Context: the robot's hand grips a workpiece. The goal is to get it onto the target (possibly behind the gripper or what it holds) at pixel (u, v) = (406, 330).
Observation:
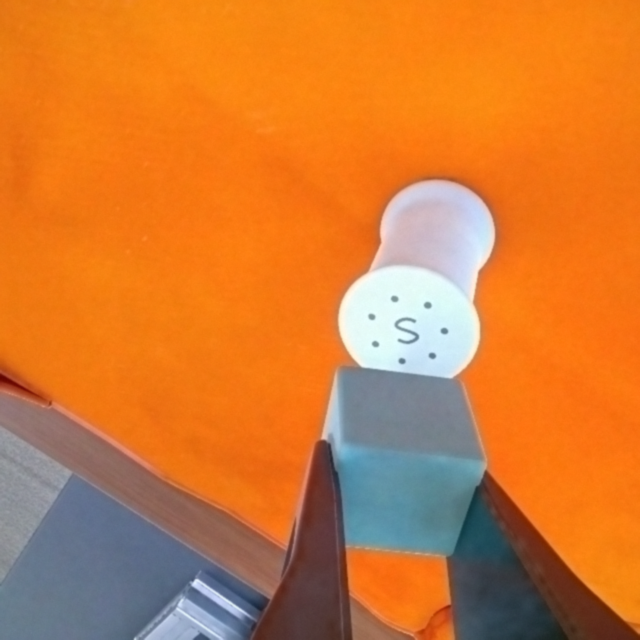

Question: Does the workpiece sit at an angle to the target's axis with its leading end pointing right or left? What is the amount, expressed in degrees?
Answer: left, 15 deg
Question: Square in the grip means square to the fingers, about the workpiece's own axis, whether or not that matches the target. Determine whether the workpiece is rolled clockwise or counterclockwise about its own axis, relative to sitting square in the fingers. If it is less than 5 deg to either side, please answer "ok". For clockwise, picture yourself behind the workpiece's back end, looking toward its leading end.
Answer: ok
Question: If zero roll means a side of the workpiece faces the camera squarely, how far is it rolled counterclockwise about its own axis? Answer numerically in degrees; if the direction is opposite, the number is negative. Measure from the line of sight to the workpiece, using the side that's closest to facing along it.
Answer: -19
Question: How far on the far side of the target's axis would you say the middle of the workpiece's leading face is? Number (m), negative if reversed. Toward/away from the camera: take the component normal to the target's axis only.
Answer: 0.0087
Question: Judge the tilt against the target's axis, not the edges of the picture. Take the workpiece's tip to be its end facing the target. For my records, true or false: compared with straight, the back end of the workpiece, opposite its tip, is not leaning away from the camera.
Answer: True
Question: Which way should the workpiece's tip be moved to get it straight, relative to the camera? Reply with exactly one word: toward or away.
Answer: toward
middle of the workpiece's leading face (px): (388, 417)
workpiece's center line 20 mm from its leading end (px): (399, 494)
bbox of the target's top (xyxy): [337, 267, 478, 388]
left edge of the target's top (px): (338, 311)
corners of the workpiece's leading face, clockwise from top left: (337, 361), (464, 377), (434, 469), (316, 455)
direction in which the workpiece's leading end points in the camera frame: [-0.02, -0.53, 0.85]
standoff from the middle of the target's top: 0.0177 m
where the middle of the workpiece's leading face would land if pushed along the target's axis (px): (402, 365)
